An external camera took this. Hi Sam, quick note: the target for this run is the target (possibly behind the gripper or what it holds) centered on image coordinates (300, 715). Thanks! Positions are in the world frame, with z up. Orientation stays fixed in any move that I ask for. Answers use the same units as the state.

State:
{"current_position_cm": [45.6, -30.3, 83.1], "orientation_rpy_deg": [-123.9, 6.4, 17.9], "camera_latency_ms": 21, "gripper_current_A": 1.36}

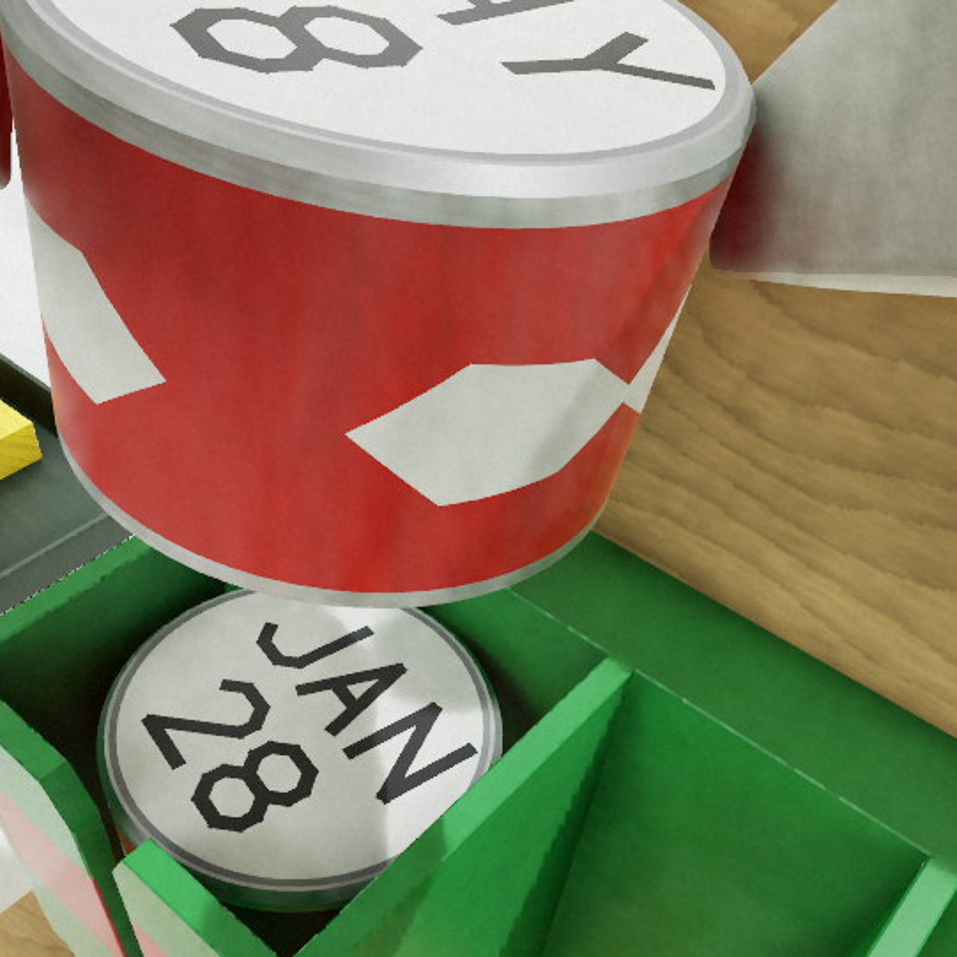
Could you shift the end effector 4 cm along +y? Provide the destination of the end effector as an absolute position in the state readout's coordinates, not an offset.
[45.6, -26.3, 83.1]
